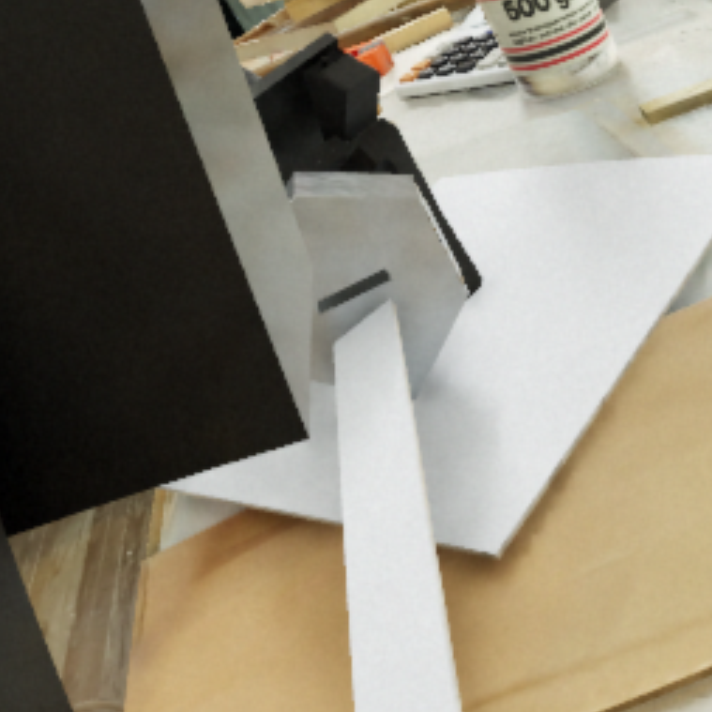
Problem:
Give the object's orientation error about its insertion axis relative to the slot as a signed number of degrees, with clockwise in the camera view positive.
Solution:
-15°

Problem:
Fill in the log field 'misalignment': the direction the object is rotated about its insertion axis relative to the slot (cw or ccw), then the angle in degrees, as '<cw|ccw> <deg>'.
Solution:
ccw 15

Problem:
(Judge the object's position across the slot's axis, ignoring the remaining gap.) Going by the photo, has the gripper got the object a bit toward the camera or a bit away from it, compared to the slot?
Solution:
A bit away from the camera, 10.3 mm.

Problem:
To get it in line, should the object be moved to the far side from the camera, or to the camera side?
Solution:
To the camera side, 10.3 mm.

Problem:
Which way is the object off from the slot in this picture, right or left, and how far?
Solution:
Right, 2.4 mm

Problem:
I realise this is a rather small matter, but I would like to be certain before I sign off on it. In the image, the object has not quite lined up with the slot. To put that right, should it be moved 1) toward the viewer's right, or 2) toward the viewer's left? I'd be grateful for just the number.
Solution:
2

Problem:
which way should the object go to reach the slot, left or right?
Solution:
left
